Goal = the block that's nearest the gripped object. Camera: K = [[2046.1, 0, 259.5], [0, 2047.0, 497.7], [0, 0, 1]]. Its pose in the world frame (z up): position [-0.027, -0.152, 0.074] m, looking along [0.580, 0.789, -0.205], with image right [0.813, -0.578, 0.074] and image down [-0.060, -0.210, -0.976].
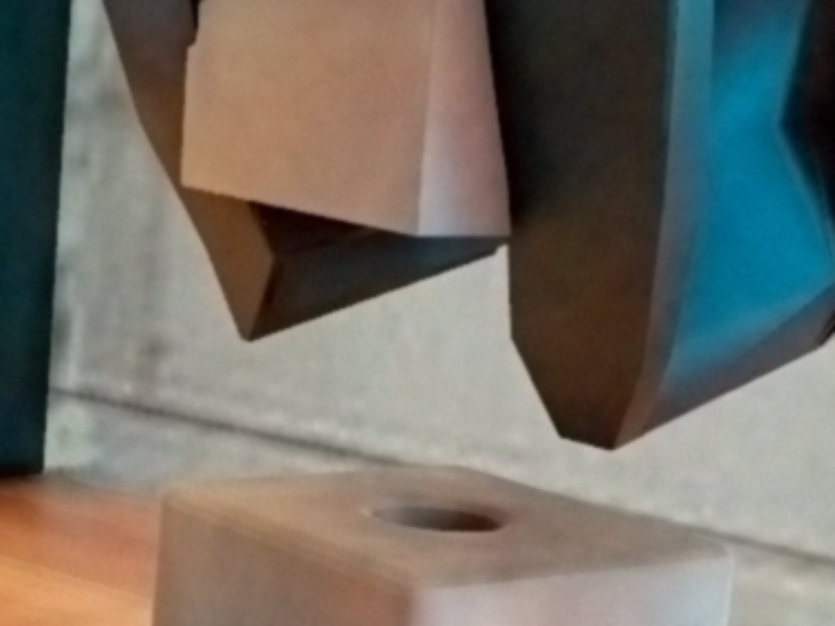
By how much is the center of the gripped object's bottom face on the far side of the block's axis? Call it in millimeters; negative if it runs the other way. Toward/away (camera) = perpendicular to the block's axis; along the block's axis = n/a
-0.2

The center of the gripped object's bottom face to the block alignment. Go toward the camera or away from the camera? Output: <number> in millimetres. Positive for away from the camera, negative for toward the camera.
+0.2

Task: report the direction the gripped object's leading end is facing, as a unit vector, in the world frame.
[0.03, 0.01, -1.00]

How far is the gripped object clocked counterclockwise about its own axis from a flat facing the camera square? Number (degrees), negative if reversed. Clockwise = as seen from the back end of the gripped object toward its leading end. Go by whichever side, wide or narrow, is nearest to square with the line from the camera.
+36

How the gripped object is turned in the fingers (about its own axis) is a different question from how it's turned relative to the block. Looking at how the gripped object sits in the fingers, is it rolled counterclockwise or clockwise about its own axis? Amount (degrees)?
6 degrees clockwise

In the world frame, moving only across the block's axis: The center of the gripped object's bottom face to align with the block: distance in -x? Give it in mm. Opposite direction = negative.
-0.2

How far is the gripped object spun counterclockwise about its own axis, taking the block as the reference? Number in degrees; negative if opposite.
-6

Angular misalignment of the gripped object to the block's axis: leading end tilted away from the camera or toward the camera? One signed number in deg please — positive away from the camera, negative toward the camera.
+1

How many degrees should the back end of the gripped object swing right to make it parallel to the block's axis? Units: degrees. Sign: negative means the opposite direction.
+1

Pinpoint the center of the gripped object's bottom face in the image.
(468, 210)

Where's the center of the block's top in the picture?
(442, 512)

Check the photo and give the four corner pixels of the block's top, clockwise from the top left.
(147, 479), (459, 459), (751, 546), (419, 582)

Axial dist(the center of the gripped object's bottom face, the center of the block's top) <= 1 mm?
No

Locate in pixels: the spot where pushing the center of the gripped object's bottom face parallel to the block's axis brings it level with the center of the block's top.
(440, 512)
